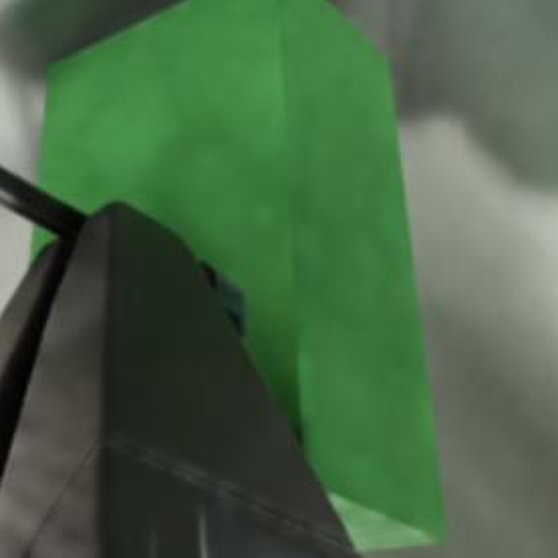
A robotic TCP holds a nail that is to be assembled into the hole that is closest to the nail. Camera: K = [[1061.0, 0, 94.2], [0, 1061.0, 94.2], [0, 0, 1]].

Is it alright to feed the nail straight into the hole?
No. Swing the nail's back end 5.3 deg toward the viewer, pivoting on its leading end. Shift the nail 3 mm toward the bottom of the picture and 4 mm away from the viewer. Then slide it straight in.
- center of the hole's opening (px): (202, 325)
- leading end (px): (198, 293)
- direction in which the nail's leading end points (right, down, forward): [0.72, 0.46, 0.52]
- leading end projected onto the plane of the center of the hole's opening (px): (235, 313)
